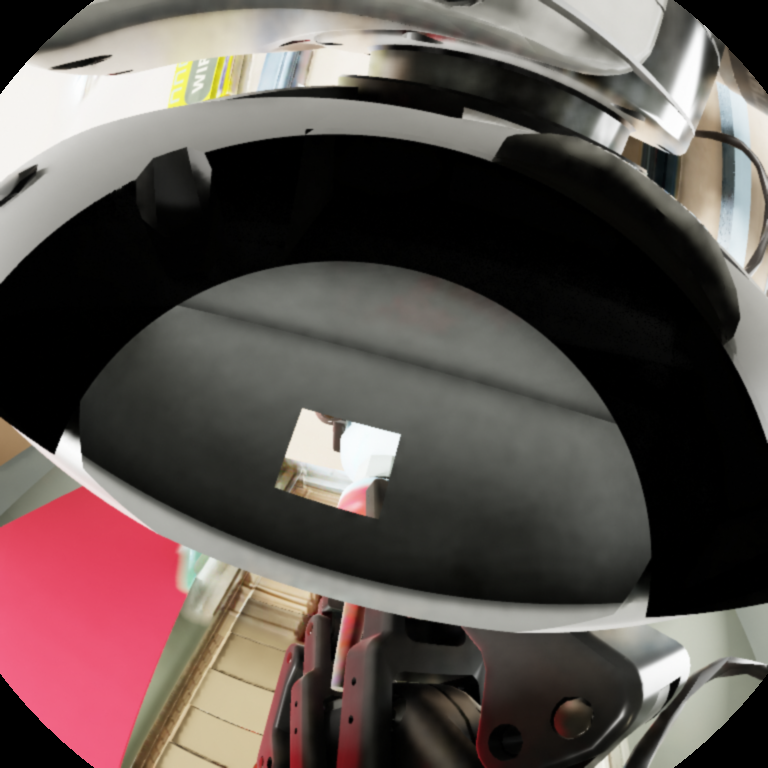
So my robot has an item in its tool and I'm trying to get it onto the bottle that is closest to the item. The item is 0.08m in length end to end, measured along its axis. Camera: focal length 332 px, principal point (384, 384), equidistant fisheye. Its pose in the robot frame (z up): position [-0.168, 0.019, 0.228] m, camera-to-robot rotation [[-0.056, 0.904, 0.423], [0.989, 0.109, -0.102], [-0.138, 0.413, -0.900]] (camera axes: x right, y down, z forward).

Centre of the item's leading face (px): (375, 506)
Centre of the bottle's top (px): (379, 496)
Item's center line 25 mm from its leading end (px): (367, 548)
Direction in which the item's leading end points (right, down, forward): [0.09, -0.30, 0.95]
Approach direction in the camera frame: [0.14, -0.41, 0.90]
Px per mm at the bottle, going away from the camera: 1.6
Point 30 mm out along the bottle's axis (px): (367, 549)
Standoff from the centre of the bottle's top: 9 mm
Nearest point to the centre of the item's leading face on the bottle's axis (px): (376, 510)
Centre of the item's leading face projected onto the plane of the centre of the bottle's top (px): (378, 492)
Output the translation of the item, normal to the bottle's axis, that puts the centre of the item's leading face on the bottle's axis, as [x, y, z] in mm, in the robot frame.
[2.1, 0.6, 0.0]
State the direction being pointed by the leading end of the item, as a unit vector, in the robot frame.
[0.12, -0.04, -0.99]
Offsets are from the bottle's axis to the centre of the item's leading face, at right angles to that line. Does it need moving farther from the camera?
Yes.
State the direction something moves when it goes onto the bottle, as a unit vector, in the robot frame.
[0.00, 0.00, -1.00]
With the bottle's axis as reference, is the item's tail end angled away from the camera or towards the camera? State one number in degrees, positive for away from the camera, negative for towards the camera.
-7.4
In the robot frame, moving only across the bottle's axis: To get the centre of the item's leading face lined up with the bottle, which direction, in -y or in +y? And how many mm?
1 mm +y
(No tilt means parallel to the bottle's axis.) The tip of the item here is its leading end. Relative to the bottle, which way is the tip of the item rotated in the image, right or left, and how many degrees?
Left, 1.7 degrees
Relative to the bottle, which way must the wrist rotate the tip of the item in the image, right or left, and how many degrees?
Right, 1.7 degrees
